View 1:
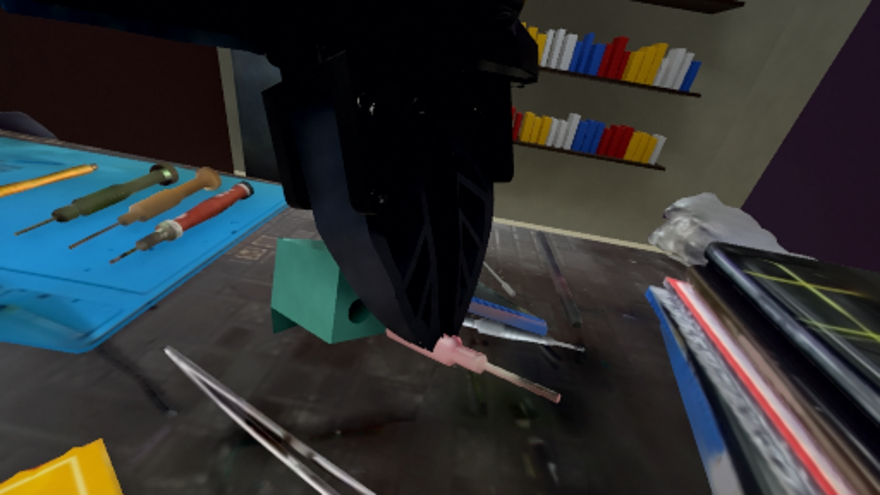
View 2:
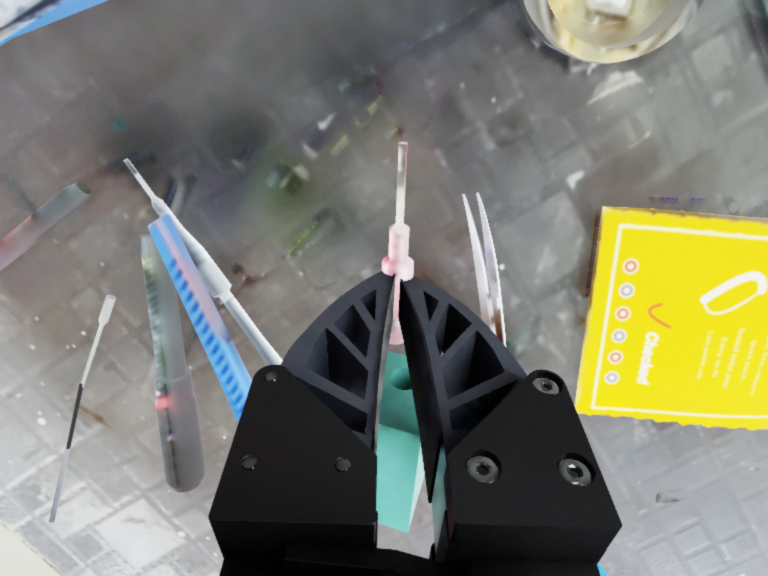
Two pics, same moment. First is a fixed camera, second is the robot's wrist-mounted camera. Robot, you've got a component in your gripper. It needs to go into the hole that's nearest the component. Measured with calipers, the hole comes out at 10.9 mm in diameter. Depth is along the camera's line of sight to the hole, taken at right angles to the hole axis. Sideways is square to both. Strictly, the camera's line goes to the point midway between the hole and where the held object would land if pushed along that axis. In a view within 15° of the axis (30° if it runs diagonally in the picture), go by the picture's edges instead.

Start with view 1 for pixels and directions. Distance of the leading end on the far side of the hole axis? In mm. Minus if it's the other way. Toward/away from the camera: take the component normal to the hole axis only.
+5.5
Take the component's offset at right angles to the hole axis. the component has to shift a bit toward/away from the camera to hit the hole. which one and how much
toward, 5.5 mm
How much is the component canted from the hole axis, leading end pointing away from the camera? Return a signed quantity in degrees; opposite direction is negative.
-2
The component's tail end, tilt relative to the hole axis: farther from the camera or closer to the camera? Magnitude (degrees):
Farther, 2°
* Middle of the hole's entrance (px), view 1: (359, 310)
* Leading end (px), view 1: (395, 325)
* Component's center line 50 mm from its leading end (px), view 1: (508, 376)
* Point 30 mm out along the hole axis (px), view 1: (408, 333)
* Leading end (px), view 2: (394, 335)
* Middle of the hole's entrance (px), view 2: (404, 378)
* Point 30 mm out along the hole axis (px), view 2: (410, 311)
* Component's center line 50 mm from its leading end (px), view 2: (400, 197)
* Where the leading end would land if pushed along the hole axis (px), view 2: (392, 371)
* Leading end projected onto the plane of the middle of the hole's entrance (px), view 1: (369, 313)
